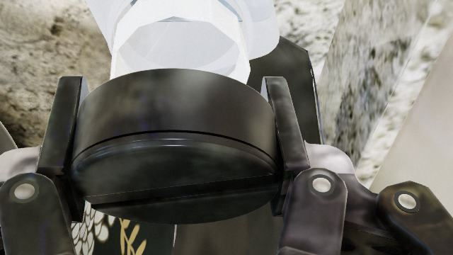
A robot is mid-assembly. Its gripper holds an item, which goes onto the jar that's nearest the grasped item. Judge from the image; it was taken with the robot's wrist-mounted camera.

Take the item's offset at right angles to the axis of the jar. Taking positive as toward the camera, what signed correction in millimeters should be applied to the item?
-7 mm
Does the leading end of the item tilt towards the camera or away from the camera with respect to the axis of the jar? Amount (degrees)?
18° towards
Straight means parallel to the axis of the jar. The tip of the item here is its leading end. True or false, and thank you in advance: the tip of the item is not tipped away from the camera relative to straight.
True
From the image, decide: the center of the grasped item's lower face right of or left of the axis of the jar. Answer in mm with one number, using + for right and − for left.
-1
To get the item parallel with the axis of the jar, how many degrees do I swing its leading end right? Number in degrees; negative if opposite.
-1
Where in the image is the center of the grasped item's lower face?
(178, 123)
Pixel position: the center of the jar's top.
(180, 74)
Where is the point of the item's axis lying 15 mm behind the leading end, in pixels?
(177, 174)
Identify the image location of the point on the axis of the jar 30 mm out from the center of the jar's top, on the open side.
(180, 136)
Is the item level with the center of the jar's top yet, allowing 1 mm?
No
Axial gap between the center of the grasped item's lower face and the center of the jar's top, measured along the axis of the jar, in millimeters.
32 mm
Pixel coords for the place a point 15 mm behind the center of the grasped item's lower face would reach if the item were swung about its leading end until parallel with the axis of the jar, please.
(177, 163)
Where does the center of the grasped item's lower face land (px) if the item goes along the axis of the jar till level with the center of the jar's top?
(179, 56)
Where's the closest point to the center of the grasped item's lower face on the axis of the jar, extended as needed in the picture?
(180, 142)
